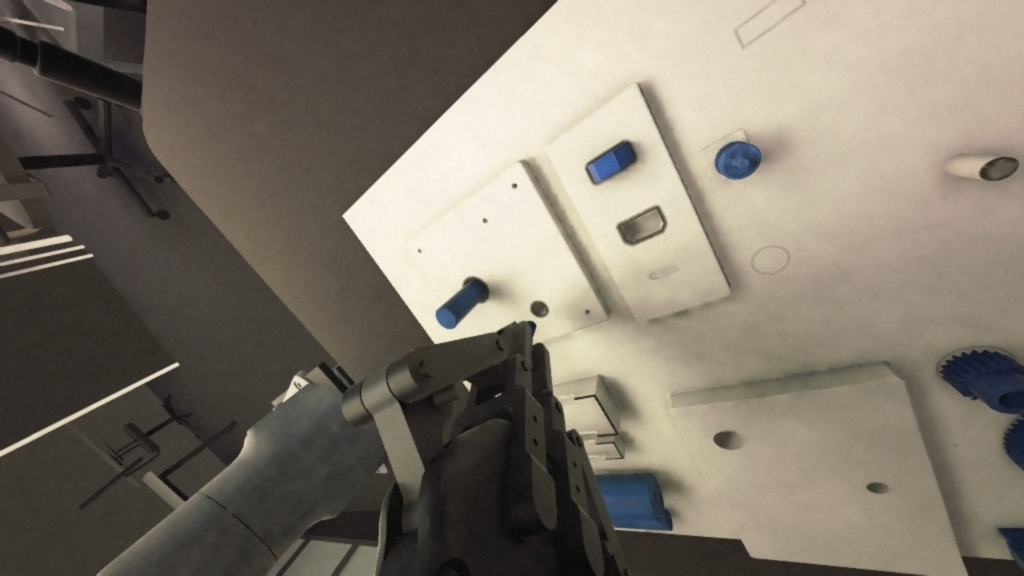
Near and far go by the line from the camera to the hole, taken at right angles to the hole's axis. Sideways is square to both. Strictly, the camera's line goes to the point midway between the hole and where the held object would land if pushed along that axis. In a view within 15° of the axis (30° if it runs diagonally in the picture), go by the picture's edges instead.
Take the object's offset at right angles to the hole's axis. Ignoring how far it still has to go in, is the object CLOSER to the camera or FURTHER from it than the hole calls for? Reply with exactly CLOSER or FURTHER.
FURTHER

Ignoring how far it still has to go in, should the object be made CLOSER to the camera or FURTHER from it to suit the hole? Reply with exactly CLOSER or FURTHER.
CLOSER
